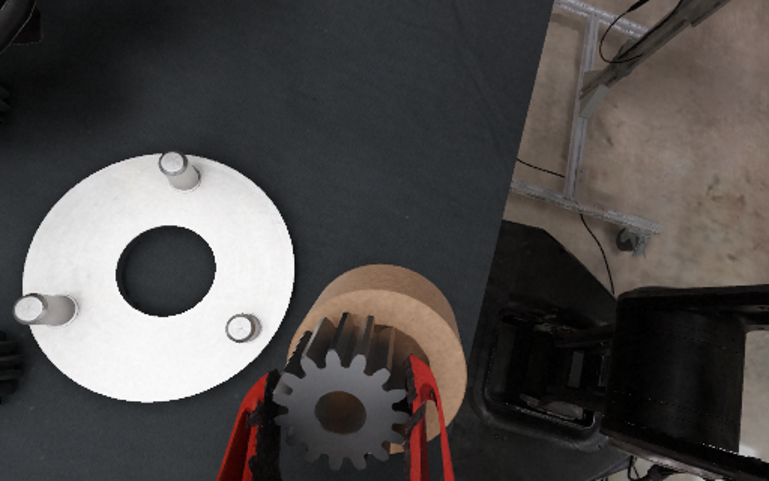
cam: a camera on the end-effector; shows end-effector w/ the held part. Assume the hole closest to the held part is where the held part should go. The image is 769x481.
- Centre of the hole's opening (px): [375, 376]
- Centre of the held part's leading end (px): [353, 365]
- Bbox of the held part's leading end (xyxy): [295, 311, 412, 415]
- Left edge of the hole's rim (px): [320, 363]
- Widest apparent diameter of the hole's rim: 113 px
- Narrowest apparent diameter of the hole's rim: 101 px
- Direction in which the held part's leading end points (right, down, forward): [0.08, -0.27, 0.96]
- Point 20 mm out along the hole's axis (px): [369, 407]
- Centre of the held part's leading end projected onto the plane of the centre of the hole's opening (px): [357, 350]

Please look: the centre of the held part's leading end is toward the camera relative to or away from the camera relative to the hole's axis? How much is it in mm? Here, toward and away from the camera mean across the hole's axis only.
Toward, 9.0 mm

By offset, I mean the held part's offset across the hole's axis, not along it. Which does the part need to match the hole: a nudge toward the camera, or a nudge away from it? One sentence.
It needs a nudge away from the camera.

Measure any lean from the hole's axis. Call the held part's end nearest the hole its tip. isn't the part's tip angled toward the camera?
yes

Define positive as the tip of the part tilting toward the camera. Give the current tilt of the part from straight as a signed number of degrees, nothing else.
3

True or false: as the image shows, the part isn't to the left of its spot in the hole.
False
